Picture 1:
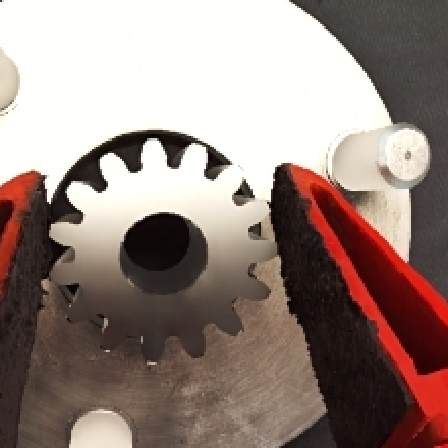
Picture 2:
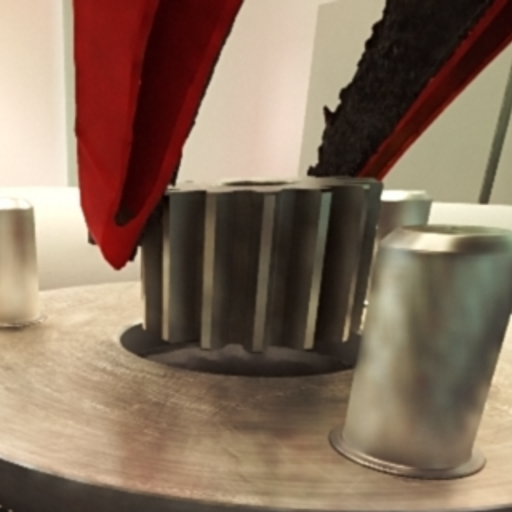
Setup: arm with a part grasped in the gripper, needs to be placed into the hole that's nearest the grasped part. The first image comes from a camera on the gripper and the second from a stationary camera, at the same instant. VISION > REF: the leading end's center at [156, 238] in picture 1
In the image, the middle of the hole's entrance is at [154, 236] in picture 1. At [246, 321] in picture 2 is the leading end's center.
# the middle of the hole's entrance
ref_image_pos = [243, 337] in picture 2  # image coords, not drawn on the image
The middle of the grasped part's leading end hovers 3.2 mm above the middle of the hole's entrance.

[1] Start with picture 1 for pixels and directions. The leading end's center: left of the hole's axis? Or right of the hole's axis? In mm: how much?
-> 0 mm
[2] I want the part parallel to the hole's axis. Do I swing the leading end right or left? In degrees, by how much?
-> Left, 2°
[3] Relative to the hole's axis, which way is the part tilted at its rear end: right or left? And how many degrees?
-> Left, 2°
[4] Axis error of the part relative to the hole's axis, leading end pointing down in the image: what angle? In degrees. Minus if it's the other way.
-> -1
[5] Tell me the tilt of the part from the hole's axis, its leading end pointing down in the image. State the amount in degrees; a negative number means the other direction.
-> -1
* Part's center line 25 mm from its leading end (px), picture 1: [163, 254]
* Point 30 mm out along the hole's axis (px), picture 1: [169, 253]
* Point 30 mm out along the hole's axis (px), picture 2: [259, 174]
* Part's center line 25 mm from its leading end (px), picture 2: [256, 185]
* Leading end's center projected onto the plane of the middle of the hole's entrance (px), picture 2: [245, 337]
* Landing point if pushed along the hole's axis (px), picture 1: [155, 237]
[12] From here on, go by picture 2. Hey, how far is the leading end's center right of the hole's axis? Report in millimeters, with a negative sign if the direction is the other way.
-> 0
